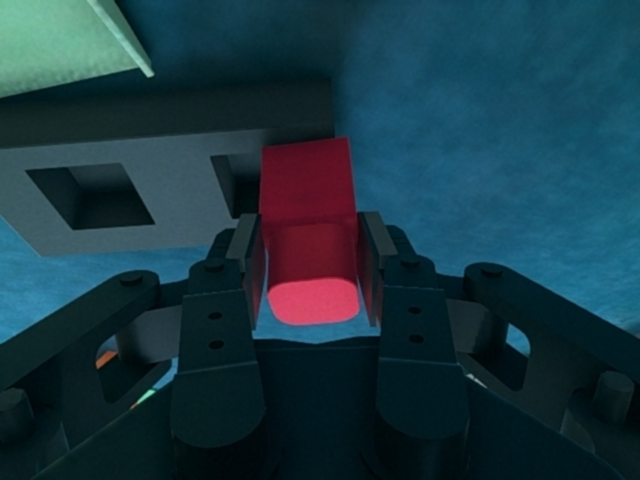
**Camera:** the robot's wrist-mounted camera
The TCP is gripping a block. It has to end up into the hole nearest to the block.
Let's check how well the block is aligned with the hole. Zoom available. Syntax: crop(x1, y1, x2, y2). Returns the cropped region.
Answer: crop(150, 20, 500, 370)
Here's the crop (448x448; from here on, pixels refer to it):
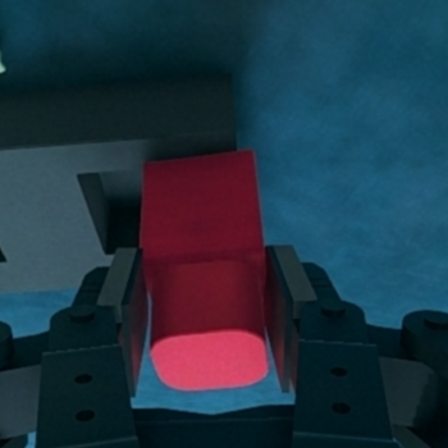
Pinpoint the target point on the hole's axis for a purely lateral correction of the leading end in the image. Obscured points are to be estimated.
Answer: [150, 214]
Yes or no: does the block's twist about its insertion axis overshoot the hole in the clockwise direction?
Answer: No
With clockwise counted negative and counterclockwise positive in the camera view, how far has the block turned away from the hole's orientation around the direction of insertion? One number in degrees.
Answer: +2°
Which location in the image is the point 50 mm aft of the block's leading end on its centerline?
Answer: [210, 335]
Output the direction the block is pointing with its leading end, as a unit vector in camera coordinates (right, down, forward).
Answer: [-0.03, -0.80, 0.60]
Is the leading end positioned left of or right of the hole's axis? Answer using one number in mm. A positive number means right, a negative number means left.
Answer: 16.7
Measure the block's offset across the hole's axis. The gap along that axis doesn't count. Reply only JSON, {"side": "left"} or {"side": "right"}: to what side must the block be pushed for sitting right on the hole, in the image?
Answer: {"side": "left"}
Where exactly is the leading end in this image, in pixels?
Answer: [205, 194]
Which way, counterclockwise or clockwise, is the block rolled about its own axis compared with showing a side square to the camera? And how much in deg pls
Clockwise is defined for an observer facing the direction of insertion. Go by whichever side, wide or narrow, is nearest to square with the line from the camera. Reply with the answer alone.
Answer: counterclockwise, 6 degrees
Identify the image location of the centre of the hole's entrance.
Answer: [150, 213]
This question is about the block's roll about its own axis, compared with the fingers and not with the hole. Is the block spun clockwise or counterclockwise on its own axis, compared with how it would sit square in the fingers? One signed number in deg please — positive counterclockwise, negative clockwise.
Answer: 7
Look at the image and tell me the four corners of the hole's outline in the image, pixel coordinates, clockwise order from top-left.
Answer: [75, 173], [204, 164], [215, 247], [104, 255]
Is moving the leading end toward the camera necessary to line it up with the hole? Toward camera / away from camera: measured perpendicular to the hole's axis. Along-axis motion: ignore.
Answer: no
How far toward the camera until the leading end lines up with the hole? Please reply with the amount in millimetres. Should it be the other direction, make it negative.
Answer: -9.3
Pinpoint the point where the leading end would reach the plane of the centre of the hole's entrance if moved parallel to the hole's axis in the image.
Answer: [205, 193]
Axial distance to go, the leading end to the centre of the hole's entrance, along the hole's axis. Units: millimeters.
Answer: 0.3 mm
